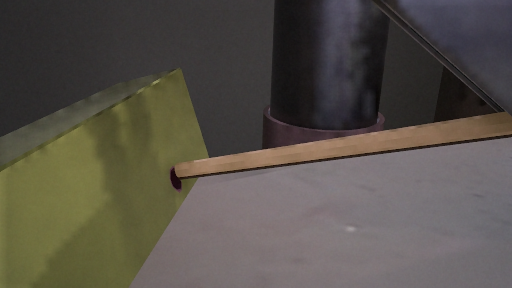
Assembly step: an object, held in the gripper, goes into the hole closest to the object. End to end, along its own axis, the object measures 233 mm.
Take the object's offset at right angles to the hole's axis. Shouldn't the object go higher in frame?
No
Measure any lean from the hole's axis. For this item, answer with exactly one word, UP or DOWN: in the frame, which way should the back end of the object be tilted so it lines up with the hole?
UP
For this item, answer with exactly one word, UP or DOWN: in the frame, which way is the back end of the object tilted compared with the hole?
DOWN
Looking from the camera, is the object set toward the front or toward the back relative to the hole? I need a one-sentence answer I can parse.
It is set toward the front.
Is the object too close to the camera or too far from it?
Too close
